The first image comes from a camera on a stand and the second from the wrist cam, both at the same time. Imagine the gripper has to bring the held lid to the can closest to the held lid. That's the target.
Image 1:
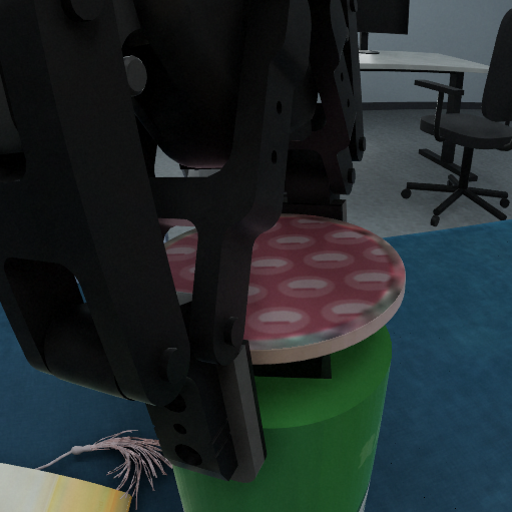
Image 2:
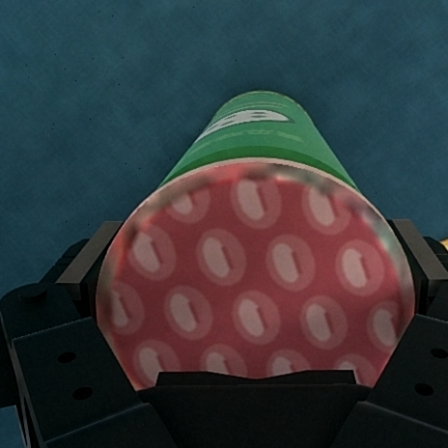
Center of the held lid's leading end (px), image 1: (268, 278)
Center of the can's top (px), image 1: (269, 336)
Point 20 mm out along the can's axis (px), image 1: (270, 274)
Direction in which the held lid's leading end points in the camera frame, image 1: [0.06, 0.88, 0.47]
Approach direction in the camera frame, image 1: [0.00, 0.87, 0.50]
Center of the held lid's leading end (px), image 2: (256, 308)
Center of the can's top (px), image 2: (257, 276)
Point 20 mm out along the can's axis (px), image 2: (257, 309)
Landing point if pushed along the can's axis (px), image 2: (256, 278)
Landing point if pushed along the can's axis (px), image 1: (268, 335)

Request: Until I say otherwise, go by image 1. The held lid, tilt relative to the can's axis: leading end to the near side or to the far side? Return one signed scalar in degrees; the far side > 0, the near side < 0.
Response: -2

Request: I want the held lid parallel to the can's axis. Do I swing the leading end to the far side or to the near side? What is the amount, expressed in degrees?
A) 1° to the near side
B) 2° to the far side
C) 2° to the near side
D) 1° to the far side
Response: B

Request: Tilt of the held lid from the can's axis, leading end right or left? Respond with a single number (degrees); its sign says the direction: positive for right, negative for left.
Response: +3

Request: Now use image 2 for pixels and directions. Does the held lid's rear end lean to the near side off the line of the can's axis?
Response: No

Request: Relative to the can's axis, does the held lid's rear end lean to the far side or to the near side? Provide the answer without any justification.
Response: Far side

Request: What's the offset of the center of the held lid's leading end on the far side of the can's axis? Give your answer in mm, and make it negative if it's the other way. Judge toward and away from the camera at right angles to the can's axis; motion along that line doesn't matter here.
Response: +0.5

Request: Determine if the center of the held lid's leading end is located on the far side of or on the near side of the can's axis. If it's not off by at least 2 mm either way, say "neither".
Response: neither
